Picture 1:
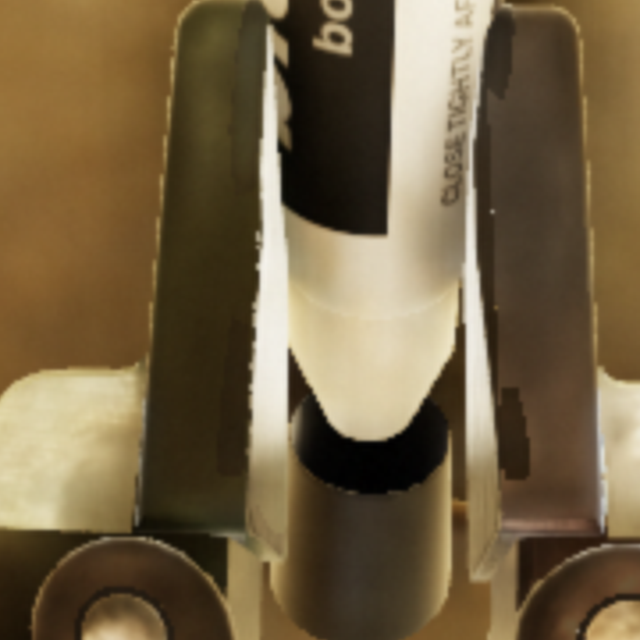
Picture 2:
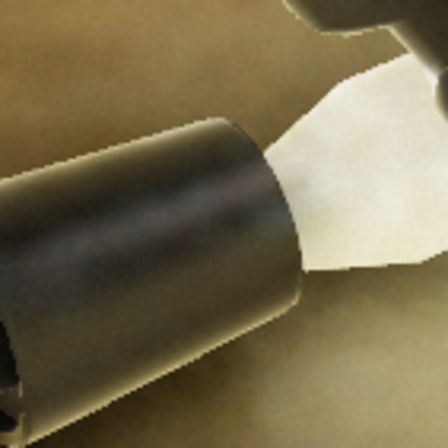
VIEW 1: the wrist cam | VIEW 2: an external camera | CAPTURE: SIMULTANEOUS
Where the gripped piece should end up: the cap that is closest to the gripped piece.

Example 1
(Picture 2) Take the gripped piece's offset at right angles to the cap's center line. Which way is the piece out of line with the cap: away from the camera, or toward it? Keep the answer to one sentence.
It is out of line away from the camera.
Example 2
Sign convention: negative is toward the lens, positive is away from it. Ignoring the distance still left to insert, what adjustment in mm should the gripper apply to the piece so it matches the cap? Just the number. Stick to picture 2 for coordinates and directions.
-1.6
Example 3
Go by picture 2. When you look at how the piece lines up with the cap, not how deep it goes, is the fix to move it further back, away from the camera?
No
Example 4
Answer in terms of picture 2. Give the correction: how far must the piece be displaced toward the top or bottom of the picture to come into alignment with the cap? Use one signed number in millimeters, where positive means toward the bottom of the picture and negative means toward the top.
-0.9 mm
